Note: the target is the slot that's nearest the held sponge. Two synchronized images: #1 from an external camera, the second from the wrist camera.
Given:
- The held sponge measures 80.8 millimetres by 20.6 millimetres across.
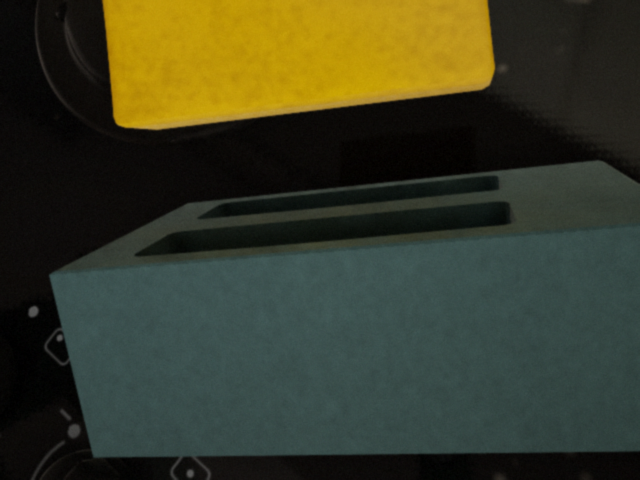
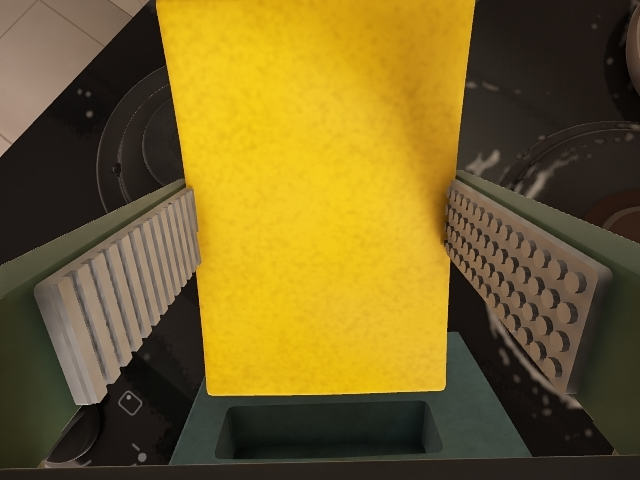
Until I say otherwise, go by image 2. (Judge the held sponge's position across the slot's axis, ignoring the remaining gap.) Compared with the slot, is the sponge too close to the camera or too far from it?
Too close
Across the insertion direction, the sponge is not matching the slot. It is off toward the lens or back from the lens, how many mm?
Toward the lens, 2.0 mm.
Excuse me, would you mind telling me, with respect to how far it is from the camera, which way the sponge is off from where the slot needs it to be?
Too near the camera
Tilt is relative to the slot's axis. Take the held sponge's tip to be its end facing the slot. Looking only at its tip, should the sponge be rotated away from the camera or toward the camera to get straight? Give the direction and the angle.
Away from the camera, 7°
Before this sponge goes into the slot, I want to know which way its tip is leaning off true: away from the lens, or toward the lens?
Toward the lens
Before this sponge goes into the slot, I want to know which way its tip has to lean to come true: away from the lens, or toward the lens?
Away from the lens
